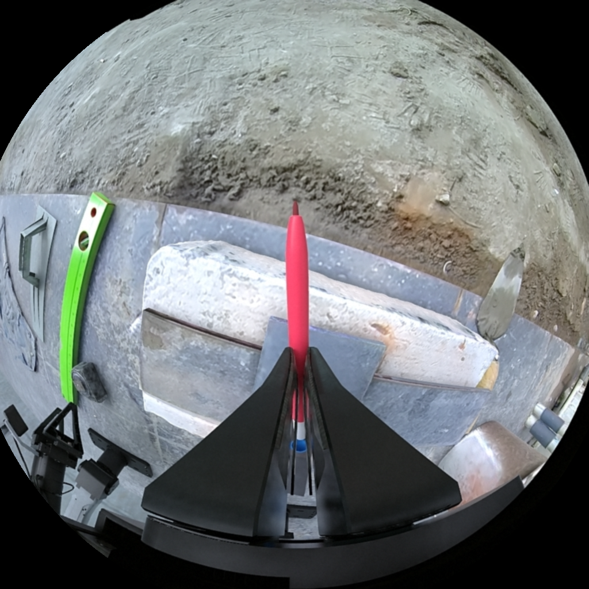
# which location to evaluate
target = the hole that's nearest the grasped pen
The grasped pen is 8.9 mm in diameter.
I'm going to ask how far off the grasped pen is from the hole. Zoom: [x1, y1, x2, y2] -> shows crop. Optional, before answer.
[250, 380, 350, 480]
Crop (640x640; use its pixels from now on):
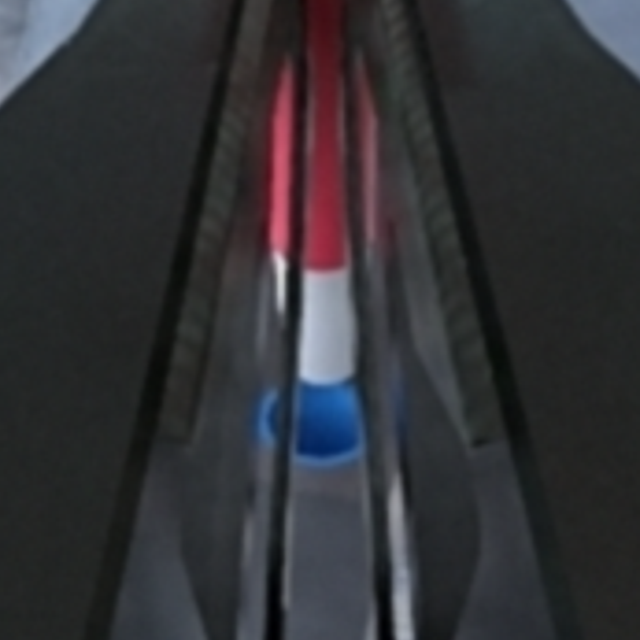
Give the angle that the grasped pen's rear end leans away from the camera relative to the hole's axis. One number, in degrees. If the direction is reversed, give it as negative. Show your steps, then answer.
If it were straight, the grasped pen would be seen about 42° from end-on
It's seen about 34° from end-on
Its rear end leans 42 - 34 = 8° towards the camera, so its leading end points away from the camera
So: -8
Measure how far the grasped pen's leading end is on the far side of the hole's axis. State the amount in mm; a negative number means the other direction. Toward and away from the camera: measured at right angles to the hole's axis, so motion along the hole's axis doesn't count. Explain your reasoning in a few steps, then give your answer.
Leading end at (324, 358), hole at (318, 420)
Gap along the axis ≈ 3.2 mm
Pushed straight in, it lands at (322, 378)
Its miss has a component of 42.1 px away from the camera
Scale that way ≈ 7.27 px/mm
Offset = 42.1 / 7.27 = 5.8 mm
So: 5.8
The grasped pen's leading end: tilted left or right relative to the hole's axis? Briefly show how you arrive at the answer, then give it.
Leading end at (324, 358)
30 mm back along its center line: (321, 164)
If it were straight, that would be at (345, 134)
The difference has a component of 20.9 px left
At about 11.68 px/mm, that's 20.9 / 11.68 = 1.8 mm
Its rear end leans asin(1.8 / 30) = 3° that way, so its leading end points right
So: right
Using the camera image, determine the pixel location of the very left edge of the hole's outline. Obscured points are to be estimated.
(267, 415)
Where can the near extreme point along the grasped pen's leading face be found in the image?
(321, 389)
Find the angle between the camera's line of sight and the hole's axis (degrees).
40°
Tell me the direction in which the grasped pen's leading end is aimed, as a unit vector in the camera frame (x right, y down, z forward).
[0.03, 0.94, 0.33]
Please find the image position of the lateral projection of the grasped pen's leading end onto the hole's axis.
(320, 400)
